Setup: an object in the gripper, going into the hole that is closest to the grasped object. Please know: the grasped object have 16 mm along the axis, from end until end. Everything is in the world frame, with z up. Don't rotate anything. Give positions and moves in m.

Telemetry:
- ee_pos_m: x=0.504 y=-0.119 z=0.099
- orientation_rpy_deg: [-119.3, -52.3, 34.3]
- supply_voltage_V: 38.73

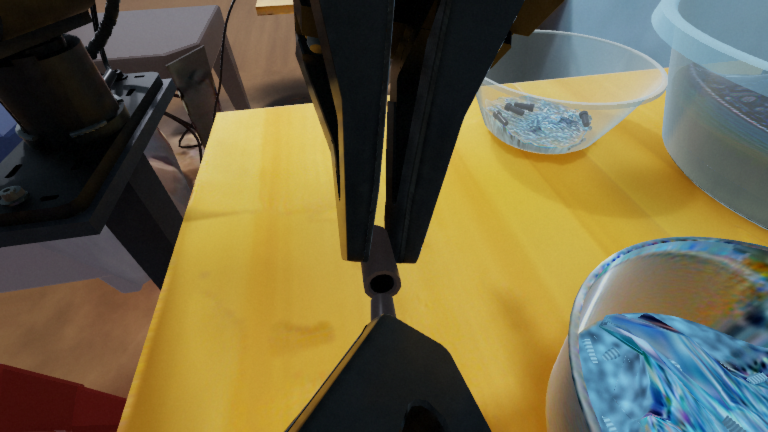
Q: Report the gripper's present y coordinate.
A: -0.119
